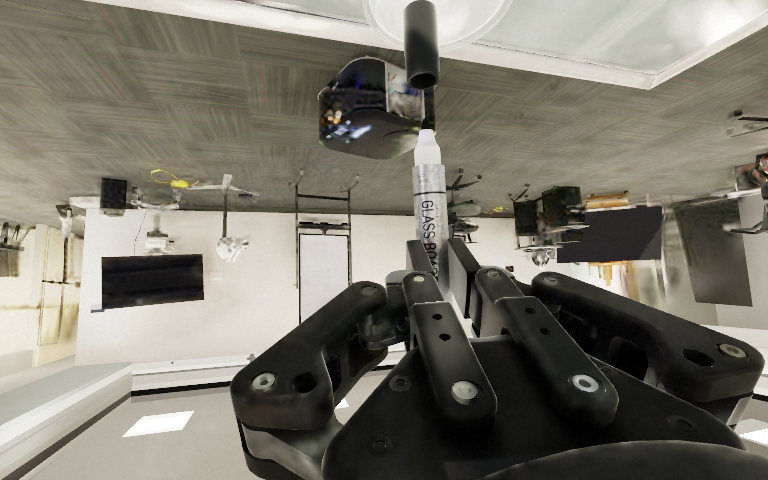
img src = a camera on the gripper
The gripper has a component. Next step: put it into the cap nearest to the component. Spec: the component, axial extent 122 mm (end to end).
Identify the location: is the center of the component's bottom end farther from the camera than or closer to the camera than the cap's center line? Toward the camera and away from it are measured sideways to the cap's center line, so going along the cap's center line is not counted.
Closer
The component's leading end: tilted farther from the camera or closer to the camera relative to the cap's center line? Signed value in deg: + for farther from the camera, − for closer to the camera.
-6
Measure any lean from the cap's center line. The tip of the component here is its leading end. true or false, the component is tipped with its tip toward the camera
true
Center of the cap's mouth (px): (423, 81)
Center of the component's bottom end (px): (425, 118)
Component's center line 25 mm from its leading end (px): (428, 169)
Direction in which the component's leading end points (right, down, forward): [-0.06, -1.00, 0.03]
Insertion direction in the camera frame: [-0.04, -0.99, 0.13]
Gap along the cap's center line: 2.04 cm
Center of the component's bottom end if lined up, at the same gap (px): (425, 119)
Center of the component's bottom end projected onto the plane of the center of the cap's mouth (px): (423, 79)
